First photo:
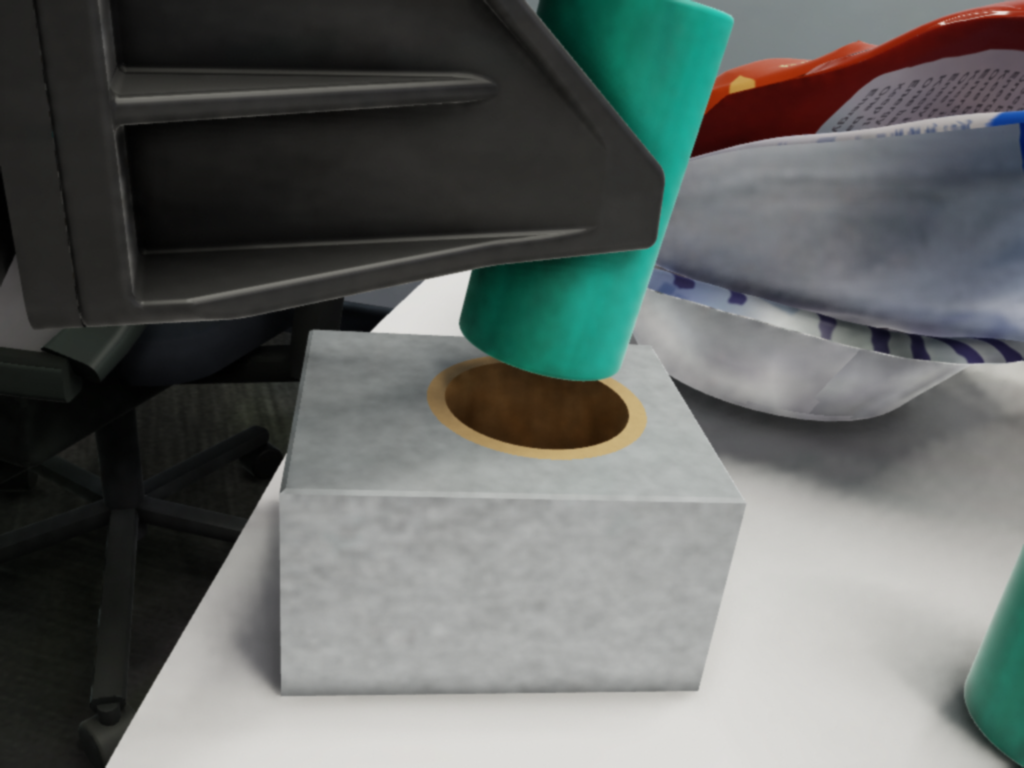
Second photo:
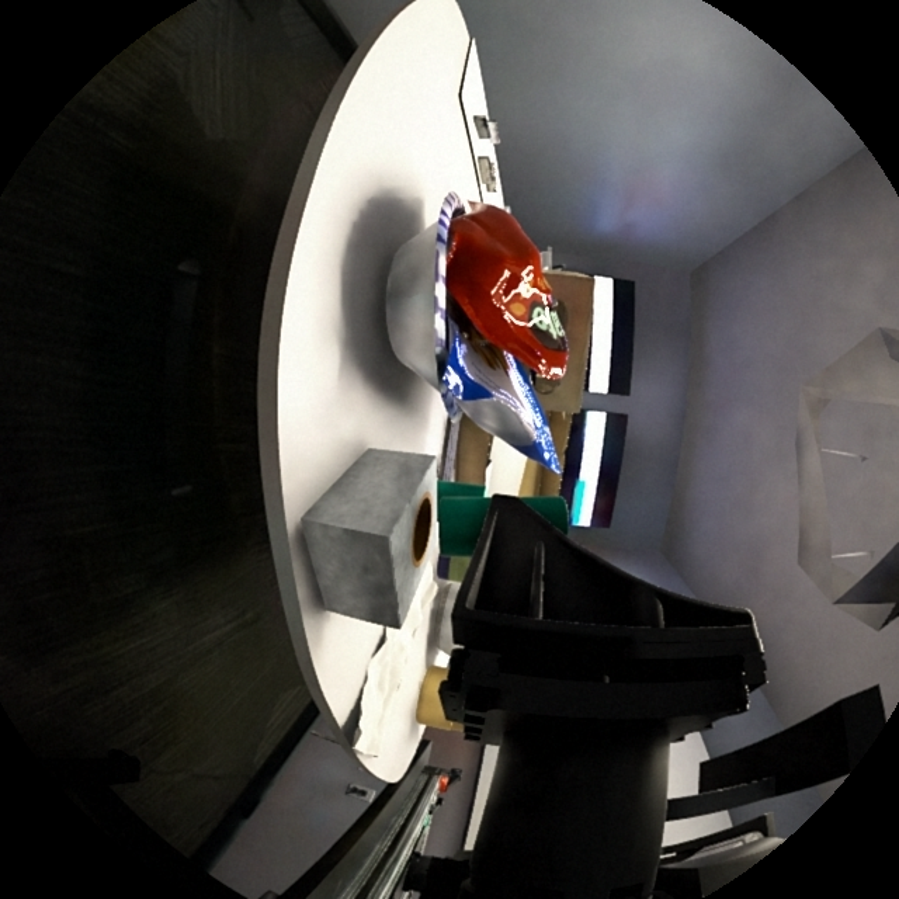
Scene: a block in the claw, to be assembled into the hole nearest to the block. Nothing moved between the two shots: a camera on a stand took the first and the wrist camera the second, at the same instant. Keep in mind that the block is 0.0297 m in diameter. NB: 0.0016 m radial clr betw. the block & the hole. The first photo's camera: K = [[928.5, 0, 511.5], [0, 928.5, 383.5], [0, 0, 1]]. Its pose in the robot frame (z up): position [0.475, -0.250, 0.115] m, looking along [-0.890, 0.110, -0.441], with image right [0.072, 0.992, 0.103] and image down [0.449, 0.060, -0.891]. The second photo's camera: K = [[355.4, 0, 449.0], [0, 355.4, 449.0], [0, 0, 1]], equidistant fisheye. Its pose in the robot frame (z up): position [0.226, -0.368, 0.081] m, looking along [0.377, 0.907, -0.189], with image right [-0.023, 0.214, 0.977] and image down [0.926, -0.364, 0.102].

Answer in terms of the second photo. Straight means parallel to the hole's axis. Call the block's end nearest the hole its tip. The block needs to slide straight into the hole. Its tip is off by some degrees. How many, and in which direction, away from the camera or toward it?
5.4 degrees, toward the camera.
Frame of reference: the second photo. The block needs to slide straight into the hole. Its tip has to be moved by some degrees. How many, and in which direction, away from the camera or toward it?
5.4 degrees, away from the camera.
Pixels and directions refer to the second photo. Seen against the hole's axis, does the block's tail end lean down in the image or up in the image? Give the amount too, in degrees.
Up, 7.7 deg
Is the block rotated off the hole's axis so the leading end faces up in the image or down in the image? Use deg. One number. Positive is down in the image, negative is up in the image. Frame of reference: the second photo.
7.7
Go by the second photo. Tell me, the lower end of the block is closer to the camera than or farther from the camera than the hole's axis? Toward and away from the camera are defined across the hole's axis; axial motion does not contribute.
Closer
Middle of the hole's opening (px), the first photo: (537, 402)
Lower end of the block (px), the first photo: (539, 346)
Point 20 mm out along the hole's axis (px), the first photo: (550, 297)
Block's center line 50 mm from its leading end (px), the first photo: (622, 56)
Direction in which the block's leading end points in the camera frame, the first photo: [-0.25, 0.89, 0.37]
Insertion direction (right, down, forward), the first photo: [-0.10, 0.89, 0.44]
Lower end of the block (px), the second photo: (441, 526)
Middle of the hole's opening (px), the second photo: (423, 529)
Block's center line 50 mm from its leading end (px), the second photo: (542, 525)
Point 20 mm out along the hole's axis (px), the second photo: (462, 535)
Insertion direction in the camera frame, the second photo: [-0.98, -0.10, 0.19]
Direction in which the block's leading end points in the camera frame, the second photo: [-1.00, 0.01, 0.07]
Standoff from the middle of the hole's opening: 0.9 cm
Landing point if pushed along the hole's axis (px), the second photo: (422, 524)
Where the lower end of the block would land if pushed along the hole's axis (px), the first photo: (533, 392)
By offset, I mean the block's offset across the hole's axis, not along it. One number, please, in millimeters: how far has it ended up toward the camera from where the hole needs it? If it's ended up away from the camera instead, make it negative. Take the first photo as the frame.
-4 mm
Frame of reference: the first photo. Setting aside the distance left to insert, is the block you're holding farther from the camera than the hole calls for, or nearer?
Farther
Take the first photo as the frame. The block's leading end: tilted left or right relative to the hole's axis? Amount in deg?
Left, 8.3 deg
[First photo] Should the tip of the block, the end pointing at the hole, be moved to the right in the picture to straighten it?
Yes
